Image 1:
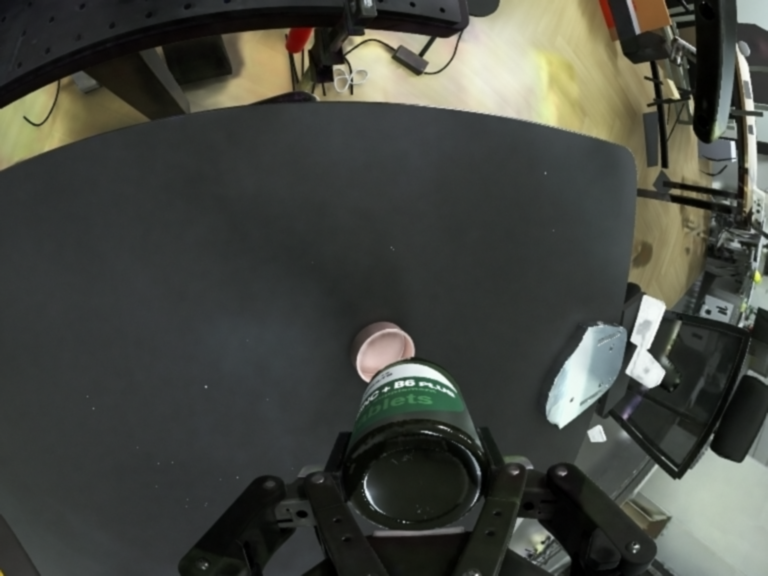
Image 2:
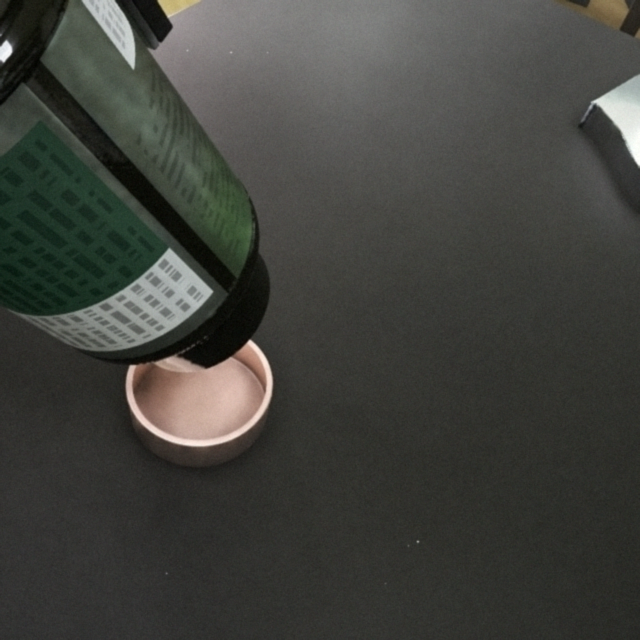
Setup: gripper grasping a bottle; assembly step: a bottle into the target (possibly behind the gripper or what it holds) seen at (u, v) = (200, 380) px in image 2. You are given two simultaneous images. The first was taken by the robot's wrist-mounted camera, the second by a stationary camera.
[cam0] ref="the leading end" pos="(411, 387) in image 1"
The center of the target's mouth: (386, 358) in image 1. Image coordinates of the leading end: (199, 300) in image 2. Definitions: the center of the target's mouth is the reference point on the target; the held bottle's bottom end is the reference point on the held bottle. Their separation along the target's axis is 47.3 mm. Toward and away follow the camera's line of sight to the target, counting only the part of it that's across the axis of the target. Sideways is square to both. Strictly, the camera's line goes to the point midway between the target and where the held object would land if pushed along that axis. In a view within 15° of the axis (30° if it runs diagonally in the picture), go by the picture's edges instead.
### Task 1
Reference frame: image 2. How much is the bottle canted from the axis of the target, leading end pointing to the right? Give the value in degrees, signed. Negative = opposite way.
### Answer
27
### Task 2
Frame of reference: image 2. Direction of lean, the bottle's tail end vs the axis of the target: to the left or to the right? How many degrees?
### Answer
27° left
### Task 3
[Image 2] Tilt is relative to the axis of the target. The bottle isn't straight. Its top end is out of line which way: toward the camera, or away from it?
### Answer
toward
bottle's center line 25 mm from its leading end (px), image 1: (412, 402)
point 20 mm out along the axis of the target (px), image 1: (396, 369)
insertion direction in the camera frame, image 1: [-0.39, -0.28, 0.88]
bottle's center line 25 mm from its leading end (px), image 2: (158, 262)
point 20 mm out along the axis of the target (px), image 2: (200, 349)
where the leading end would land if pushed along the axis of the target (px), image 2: (199, 381)
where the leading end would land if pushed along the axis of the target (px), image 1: (386, 358)
